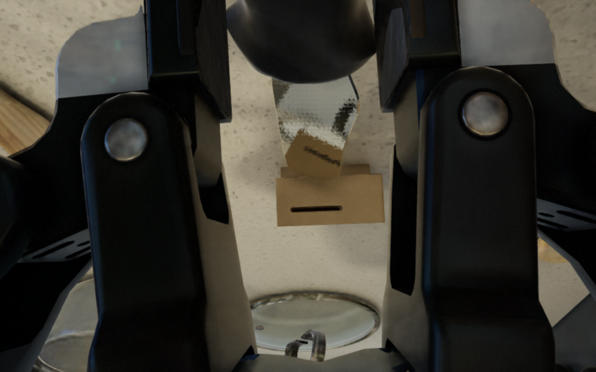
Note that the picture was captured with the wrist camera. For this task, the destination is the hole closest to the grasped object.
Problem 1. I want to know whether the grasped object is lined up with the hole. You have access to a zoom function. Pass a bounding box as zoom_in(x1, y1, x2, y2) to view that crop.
zoom_in(240, 100, 370, 230)
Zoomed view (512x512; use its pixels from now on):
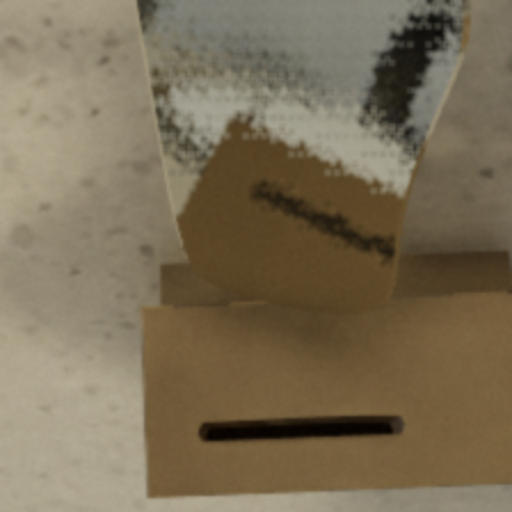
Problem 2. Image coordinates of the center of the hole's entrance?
[301, 427]
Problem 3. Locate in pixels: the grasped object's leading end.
[290, 304]
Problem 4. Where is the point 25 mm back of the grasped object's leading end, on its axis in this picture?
[285, 261]
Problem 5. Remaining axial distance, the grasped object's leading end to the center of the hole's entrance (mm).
Hard to tell when looking along the axis: roughly 0 to 28 mm. A side view would help.
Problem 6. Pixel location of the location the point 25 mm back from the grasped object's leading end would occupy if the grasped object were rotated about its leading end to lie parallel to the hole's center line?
[291, 285]
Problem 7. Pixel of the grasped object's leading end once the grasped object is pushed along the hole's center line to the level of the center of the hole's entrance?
[290, 308]
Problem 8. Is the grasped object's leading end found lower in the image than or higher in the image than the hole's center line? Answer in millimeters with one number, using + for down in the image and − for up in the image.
-17.1
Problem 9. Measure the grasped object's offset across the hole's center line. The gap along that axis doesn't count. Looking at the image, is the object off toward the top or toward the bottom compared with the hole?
It's off toward the top of the image.
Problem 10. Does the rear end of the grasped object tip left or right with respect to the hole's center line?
left
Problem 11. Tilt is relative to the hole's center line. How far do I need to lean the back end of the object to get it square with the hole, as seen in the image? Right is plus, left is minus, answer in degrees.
2°
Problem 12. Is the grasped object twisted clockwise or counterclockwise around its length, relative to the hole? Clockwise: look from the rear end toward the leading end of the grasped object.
clockwise
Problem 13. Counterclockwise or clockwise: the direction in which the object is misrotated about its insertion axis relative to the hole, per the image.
clockwise
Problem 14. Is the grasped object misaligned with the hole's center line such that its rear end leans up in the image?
yes
